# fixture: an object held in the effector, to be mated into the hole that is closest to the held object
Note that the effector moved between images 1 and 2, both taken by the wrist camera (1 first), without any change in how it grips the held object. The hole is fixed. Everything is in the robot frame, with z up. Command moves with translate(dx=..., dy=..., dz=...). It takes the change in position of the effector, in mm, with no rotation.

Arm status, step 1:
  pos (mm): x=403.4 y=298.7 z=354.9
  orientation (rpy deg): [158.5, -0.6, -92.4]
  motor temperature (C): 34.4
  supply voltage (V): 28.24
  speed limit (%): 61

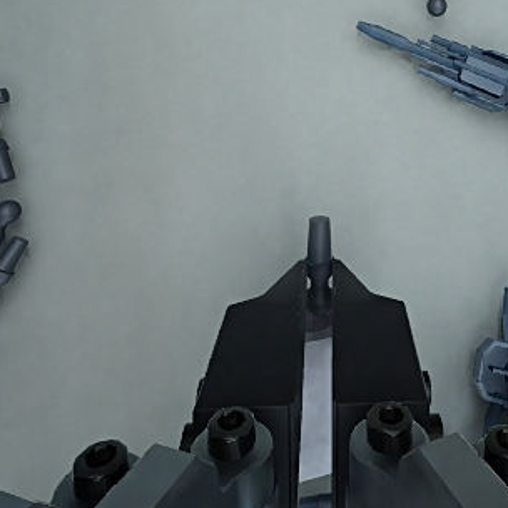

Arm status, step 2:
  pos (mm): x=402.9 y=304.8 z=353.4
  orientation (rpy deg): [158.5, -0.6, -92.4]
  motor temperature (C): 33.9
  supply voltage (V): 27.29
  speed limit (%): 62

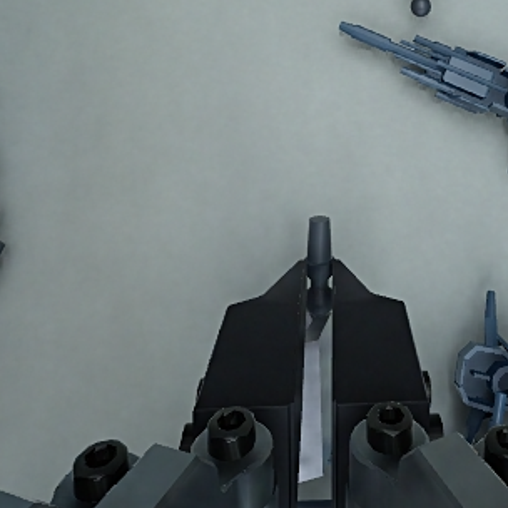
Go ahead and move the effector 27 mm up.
translate(dx=0.0, dy=0.0, dz=27.0)

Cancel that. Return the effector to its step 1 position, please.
translate(dx=0.5, dy=-6.1, dz=1.5)
